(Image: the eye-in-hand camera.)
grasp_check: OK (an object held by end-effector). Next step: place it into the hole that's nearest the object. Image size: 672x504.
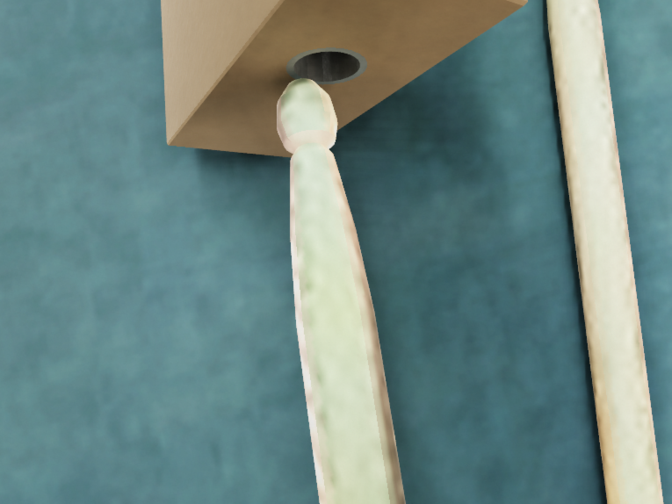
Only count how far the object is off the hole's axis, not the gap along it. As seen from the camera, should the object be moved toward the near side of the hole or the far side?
near
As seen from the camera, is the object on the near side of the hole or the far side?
far
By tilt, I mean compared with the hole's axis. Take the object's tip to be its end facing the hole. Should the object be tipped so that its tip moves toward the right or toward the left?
Its tip should move toward the right.
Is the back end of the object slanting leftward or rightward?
It slants rightward.
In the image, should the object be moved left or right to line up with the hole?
Right
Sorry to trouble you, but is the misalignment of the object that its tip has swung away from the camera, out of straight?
Yes
